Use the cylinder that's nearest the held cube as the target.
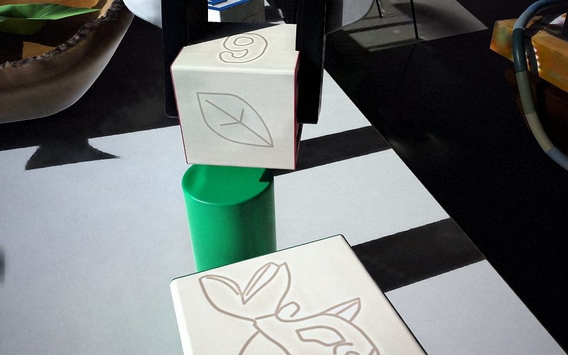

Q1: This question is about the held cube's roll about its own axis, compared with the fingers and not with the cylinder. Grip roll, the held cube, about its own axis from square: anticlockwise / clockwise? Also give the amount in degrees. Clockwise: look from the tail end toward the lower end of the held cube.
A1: 0°

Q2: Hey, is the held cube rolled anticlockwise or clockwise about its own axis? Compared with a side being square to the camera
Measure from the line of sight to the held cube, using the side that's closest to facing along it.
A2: Clockwise

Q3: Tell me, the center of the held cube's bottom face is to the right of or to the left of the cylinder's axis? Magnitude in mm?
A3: Right, 7.6 mm

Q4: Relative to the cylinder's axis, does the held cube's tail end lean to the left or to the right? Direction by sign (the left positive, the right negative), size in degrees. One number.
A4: 0

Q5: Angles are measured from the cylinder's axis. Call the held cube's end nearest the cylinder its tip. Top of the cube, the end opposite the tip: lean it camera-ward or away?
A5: Away

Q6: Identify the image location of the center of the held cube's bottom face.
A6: (249, 138)

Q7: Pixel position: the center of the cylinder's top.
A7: (227, 175)

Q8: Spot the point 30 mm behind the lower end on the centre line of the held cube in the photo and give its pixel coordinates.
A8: (243, 43)

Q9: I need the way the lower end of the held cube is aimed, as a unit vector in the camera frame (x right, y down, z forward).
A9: [0.01, 0.78, 0.63]

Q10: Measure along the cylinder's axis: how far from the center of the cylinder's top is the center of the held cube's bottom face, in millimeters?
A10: 12.4 mm

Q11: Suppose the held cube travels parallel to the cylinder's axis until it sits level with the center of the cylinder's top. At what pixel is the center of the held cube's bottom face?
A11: (252, 173)
